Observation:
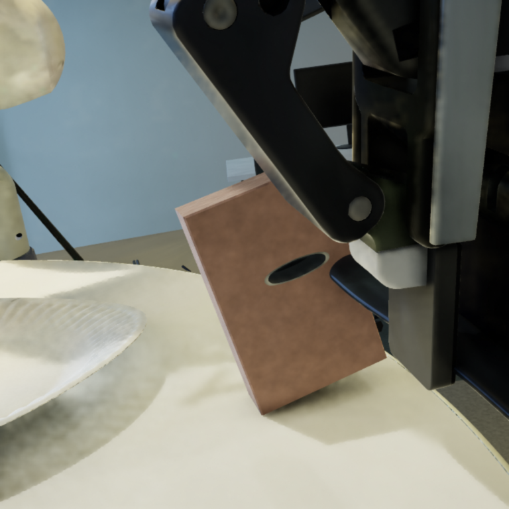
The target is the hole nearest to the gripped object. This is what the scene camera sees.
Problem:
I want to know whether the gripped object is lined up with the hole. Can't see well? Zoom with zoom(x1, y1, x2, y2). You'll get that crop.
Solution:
zoom(240, 150, 420, 330)
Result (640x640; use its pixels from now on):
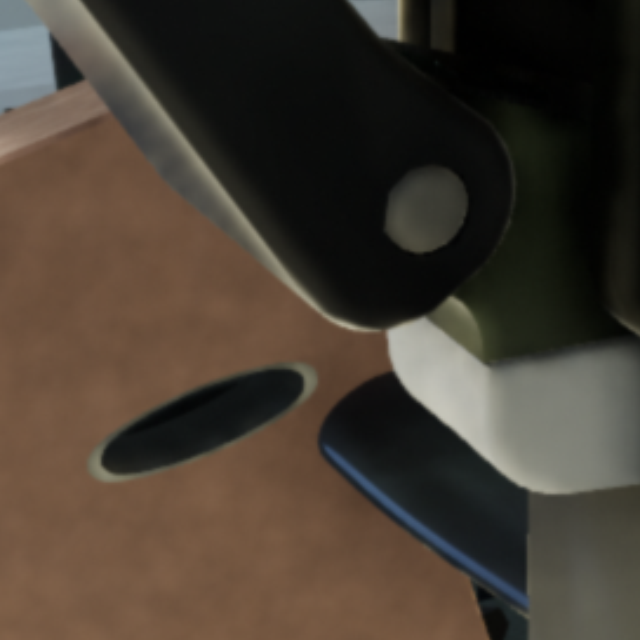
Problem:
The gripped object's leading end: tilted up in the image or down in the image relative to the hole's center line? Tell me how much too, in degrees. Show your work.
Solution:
Leading end at (378, 385)
30 mm back along its center line: (519, 490)
If it were straight, that would be at (508, 461)
The difference has a component of 31.3 px down in the image
At about 11.48 px/mm, that's 31.3 / 11.48 = 2.7 mm
Its back end leans asin(2.7 / 30) = 5° that way, so its leading end points up in the image
Answer: Up, 5 degrees
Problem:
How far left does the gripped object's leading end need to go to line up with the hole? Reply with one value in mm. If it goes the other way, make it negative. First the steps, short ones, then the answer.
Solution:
Leading end at (378, 385), hole at (203, 421)
Gap along the axis ≈ 17.4 mm
Pushed straight in, it lands at (315, 349)
Its miss has a component of 111.3 px right
Scale that way ≈ 9.37 px/mm
Offset = 111.3 / 9.37 = 11.9 mm
Answer: +11.9
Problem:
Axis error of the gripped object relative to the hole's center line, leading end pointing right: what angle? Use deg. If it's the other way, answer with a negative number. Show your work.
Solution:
Leading end at (378, 385)
30 mm back along its center line: (519, 490)
If it were straight, that would be at (508, 461)
The difference has a component of 13.1 px right
At about 10.99 px/mm, that's 13.1 / 10.99 = 1.2 mm
Its back end leans asin(1.2 / 30) = 2° that way, so its leading end points left
Answer: -2
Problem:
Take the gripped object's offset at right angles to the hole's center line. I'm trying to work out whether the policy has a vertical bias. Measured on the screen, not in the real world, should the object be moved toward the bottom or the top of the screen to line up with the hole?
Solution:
Bottom
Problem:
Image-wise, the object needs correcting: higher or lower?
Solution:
Lower
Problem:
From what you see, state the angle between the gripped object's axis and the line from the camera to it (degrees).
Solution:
30 degrees
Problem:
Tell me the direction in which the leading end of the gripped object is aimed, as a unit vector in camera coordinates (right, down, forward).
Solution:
[-0.28, -0.29, 0.91]
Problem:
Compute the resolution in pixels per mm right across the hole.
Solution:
9.5
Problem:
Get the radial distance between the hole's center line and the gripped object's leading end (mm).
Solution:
13.7 mm
